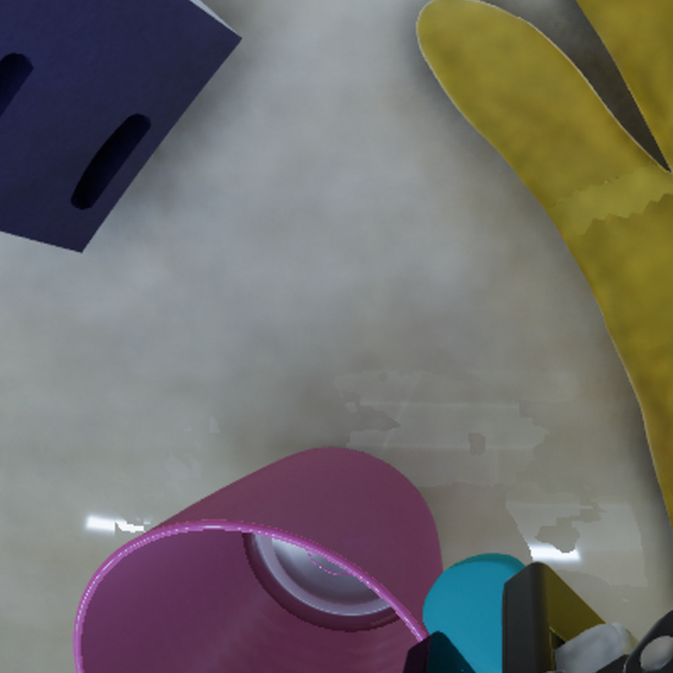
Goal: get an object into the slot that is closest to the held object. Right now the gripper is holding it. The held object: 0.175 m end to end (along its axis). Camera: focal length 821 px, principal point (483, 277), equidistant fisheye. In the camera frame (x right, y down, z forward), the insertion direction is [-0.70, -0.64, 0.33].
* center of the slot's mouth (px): (108, 161)
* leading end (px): (448, 567)
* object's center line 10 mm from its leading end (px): (482, 612)
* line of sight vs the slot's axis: 47 deg
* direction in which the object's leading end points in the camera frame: [-0.60, -0.75, 0.27]
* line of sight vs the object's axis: 89 deg

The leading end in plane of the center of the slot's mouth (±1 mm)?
no
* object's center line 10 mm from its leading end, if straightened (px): (488, 607)
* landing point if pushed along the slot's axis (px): (112, 181)

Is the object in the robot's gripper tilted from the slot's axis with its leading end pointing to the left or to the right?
right

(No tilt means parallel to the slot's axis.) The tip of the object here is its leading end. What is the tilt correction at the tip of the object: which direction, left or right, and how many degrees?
Left, 7°

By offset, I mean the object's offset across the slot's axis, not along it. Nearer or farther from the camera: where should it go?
nearer

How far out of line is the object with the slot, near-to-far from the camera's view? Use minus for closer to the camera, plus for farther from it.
+6.2 mm

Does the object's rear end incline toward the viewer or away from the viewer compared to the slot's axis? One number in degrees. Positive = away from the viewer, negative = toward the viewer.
6
